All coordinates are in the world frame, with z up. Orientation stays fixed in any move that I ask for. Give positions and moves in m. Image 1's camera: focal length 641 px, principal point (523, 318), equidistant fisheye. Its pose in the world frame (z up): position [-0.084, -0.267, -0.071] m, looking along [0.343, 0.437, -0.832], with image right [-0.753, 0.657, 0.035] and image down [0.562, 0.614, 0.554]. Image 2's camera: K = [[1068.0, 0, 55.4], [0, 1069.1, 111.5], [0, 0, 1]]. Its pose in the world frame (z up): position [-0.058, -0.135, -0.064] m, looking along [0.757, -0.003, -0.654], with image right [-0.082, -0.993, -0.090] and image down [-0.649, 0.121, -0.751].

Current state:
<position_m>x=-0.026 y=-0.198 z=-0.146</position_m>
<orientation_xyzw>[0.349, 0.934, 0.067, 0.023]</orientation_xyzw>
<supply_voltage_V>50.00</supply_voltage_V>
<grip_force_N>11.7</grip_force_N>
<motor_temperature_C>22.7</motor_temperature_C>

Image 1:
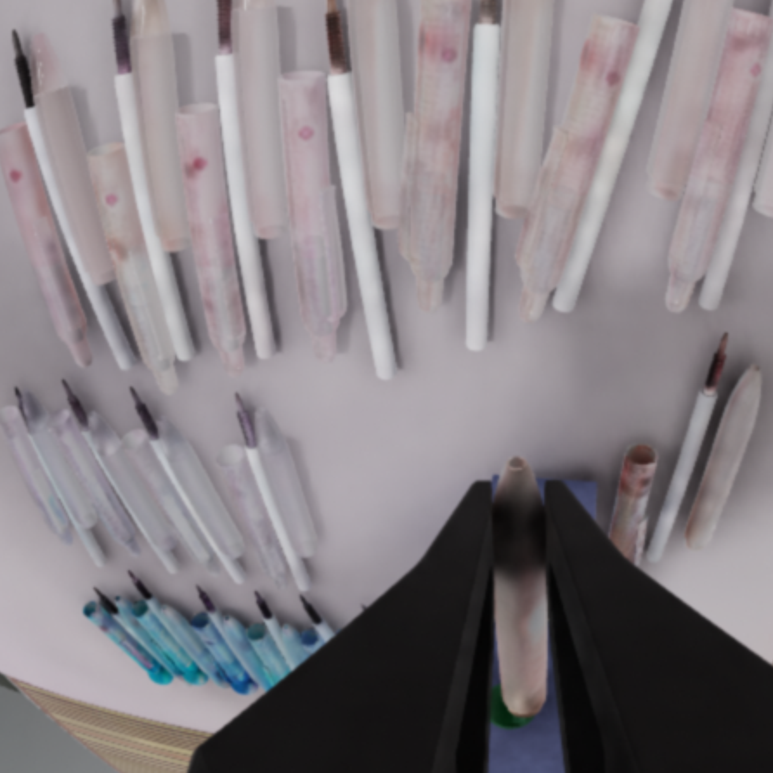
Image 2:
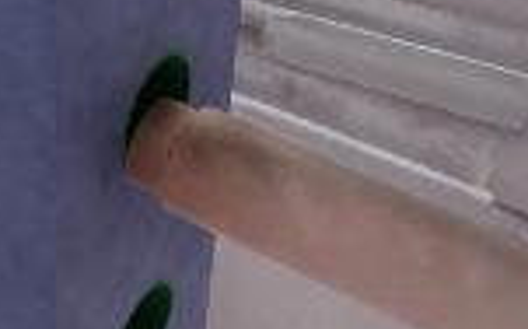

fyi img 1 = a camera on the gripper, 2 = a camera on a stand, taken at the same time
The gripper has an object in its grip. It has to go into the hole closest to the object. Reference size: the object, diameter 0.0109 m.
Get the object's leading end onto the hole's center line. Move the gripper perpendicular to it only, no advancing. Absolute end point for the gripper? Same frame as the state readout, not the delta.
x=-0.023 y=-0.200 z=-0.146
